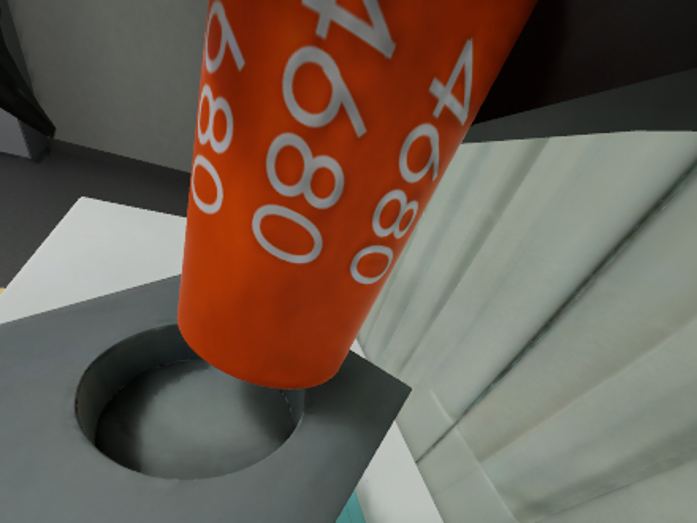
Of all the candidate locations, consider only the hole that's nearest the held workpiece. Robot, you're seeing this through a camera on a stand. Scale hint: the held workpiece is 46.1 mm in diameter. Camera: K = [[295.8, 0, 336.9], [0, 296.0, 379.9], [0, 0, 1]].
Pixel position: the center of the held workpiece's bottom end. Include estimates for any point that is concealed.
(267,333)

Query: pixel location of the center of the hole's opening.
(206,384)

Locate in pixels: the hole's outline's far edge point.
(217,324)

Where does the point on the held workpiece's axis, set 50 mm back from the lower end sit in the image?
(335,122)

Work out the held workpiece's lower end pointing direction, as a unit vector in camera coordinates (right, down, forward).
[-0.39, 0.72, 0.58]

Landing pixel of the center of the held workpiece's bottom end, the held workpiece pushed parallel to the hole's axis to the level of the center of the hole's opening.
(264,352)

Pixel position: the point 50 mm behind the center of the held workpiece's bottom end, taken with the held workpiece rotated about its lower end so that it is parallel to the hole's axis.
(306,109)

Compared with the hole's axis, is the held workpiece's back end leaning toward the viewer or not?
no

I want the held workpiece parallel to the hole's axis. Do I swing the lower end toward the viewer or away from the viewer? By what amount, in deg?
away, 4 degrees

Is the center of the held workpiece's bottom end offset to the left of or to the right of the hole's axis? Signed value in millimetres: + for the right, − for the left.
14.3

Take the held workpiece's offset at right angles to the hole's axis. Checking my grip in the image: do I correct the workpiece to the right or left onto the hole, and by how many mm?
Left, 14.3 mm

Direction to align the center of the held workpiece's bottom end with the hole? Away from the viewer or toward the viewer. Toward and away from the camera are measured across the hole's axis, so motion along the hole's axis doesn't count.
toward

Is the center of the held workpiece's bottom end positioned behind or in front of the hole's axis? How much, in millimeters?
behind, 15.2 mm
